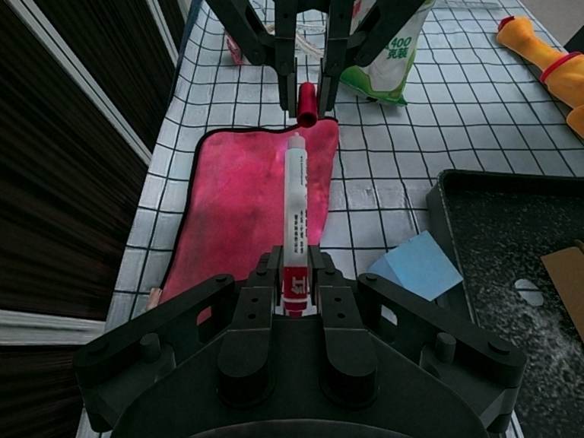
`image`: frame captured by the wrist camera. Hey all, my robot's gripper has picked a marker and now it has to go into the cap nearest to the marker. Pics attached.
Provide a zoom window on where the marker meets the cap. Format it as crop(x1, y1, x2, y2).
crop(210, 70, 370, 230)
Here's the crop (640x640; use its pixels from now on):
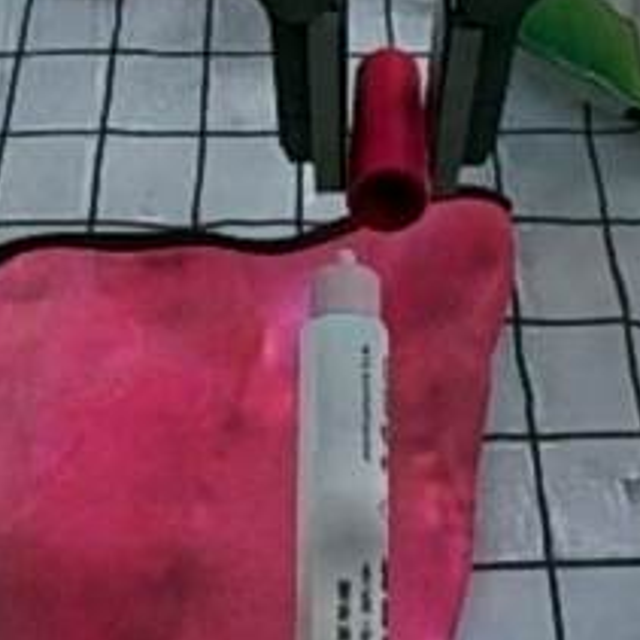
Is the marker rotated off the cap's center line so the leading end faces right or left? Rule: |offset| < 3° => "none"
none
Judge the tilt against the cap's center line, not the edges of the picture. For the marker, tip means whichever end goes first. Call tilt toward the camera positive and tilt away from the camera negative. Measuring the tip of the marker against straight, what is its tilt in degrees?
+16°
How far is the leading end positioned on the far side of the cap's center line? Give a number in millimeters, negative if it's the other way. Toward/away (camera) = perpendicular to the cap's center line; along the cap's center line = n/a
-8.6
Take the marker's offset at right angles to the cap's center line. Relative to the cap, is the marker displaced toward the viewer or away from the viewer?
Toward the viewer
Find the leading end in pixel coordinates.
x=344, y=250
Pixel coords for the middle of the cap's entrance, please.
x=387, y=202
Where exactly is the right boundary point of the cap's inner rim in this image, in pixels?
x=423, y=202
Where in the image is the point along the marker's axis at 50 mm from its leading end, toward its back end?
x=343, y=526
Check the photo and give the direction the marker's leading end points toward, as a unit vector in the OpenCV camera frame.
[0.01, -0.98, 0.17]
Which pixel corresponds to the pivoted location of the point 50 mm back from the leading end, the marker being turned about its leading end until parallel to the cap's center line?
x=338, y=493
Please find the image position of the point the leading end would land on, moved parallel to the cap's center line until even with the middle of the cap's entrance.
x=346, y=164
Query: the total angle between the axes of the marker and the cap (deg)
16°
